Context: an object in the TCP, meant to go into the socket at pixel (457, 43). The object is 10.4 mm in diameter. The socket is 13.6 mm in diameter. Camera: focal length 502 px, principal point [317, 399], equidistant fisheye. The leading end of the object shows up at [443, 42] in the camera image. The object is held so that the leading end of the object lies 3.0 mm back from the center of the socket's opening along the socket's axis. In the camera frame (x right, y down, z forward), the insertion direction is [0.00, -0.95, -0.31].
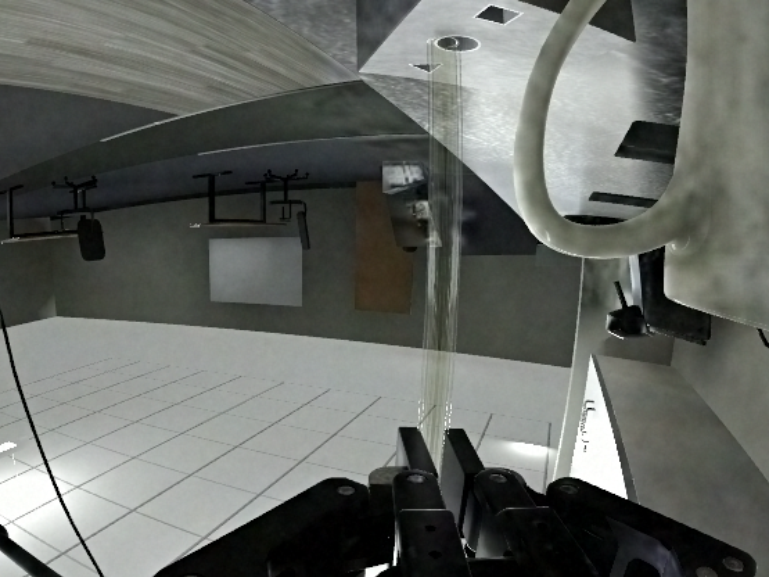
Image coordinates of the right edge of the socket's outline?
[478, 44]

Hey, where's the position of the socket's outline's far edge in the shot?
[457, 51]

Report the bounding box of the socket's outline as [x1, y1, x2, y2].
[437, 36, 478, 51]

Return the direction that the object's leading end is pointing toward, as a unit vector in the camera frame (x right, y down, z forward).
[0.01, -0.95, -0.30]

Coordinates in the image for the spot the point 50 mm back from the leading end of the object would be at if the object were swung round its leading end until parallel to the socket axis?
[445, 191]

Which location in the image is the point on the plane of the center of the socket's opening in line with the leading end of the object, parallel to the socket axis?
[443, 33]

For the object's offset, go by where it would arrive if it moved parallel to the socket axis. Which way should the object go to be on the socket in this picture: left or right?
right

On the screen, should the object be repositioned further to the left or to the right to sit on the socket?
It should be repositioned further to the right.

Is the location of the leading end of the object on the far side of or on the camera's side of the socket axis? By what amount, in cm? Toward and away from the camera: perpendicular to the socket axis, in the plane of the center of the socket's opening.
Camera's side, 0.9 cm

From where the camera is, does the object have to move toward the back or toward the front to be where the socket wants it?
back

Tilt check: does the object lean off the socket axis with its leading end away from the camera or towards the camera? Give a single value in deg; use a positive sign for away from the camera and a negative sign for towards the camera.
0.9

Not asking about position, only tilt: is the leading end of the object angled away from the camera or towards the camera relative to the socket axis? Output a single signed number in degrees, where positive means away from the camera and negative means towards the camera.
0.9
